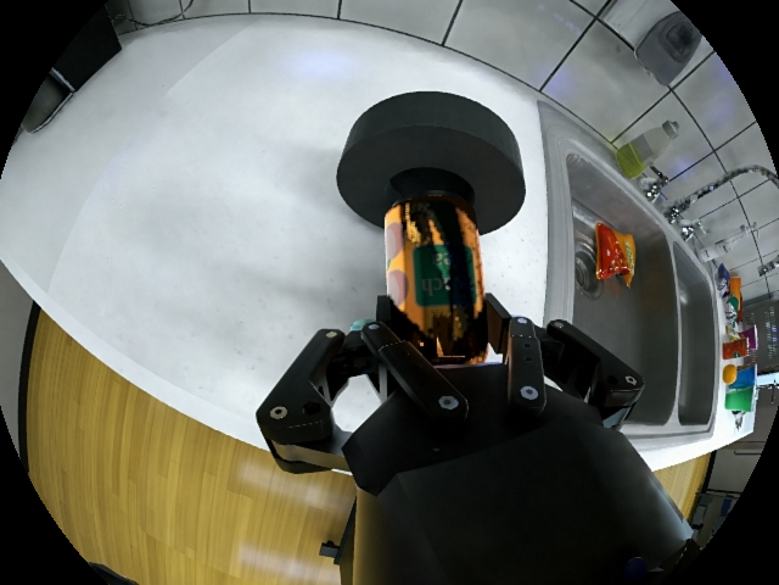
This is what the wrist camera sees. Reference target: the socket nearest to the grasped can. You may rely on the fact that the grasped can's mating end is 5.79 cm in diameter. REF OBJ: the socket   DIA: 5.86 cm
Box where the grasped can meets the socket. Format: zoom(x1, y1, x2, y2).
zoom(260, 110, 610, 460)
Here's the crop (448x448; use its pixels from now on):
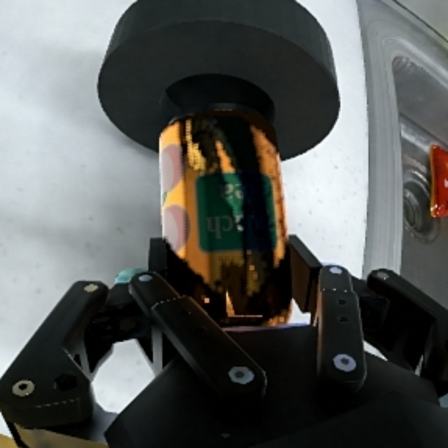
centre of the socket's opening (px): (217, 112)
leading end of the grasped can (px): (216, 125)
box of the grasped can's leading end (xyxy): [167, 101, 265, 144]
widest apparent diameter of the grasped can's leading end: 98 px
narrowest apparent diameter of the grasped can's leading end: 42 px
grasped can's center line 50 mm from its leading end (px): (224, 223)
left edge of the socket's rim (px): (159, 107)
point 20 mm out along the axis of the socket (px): (214, 145)
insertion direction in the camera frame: [0.14, -0.95, 0.27]
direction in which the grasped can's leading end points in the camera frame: [-0.04, -0.99, 0.16]
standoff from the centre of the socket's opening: 0.006 m
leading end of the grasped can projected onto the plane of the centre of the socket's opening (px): (217, 115)
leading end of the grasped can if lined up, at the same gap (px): (216, 122)
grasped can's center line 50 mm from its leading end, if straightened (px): (207, 219)

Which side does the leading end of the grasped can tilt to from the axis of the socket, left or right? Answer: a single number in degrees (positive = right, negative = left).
-9

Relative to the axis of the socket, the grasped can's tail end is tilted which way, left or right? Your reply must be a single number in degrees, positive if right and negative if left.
9

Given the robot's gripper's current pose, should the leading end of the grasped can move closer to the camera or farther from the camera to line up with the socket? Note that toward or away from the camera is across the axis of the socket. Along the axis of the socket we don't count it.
closer

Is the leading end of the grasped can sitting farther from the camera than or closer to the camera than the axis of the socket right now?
farther

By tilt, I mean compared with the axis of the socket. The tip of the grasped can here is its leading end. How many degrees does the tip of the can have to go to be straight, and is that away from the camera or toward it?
8°, away from the camera

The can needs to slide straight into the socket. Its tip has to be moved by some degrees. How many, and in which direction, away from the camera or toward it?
8 degrees, away from the camera.
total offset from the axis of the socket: 0.003 m
